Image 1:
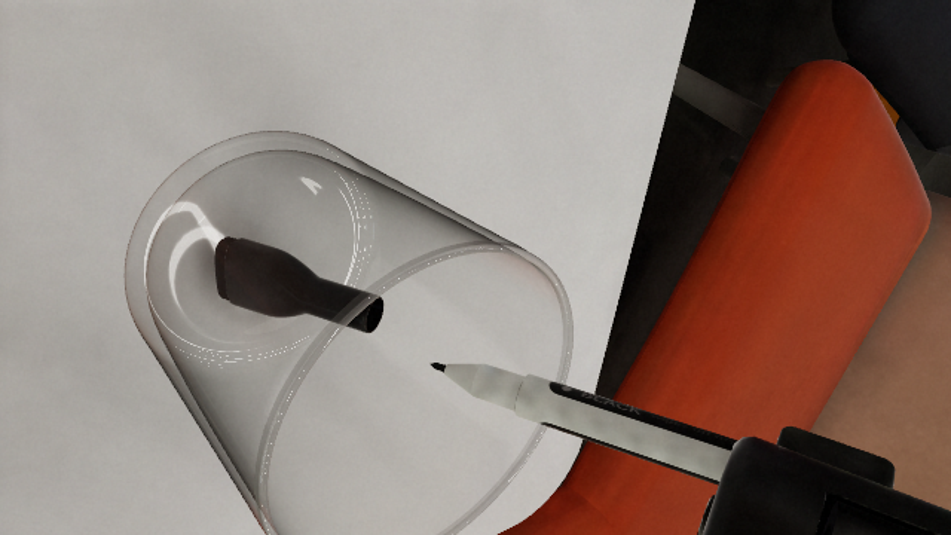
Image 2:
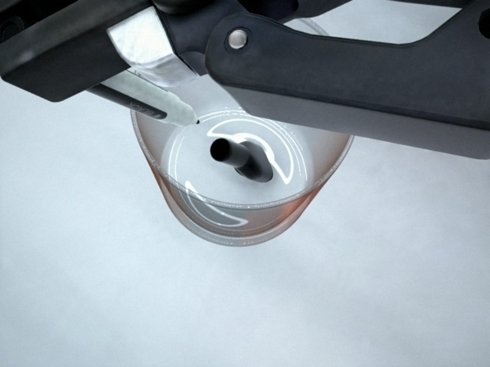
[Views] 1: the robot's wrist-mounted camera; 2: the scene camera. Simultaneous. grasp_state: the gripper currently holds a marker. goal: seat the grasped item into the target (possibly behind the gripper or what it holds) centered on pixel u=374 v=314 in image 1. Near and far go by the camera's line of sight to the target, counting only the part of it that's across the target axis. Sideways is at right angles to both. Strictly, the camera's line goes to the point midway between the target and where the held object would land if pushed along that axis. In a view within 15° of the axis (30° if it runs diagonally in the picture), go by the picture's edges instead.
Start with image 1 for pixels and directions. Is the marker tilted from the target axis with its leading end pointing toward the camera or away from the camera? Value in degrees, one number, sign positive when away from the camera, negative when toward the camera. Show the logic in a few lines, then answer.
If it were straight, the marker would be seen about 72° from end-on
It's seen about 68° from end-on
Its rear end leans 72 - 68 = 4° toward the camera, so its leading end points away from the camera
=> 4
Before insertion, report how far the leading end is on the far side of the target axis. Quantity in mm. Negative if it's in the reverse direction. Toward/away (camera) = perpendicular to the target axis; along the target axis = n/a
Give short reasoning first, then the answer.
Image 1: leading end at (429,363), target at (374,314)
Image 2: leading end at (199,122), target at (220,149)
Let g be the gap along the axis, d the offset away from image 1's camera, and s the offset downward in image 1
s ≈ 7.6 mm
In image 1 it looks 16.8 mm out along the axis: 0.92 g + 0.4 d - 0.01 s = 16.8
In image 2 it looks 11.1 mm out along the axis: 0.47 g + 0.87 d + 0.11 s = 11.1
Solving: g = 17.3 mm, d = 2.5 mm
=> 2.5
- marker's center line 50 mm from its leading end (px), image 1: (621,427)
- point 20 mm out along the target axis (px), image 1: (445,336)
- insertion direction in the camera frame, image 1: [-0.92, -0.25, 0.29]
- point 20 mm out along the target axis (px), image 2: (197,141)
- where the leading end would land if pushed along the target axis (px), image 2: (219,131)
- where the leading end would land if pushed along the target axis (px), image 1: (368,344)
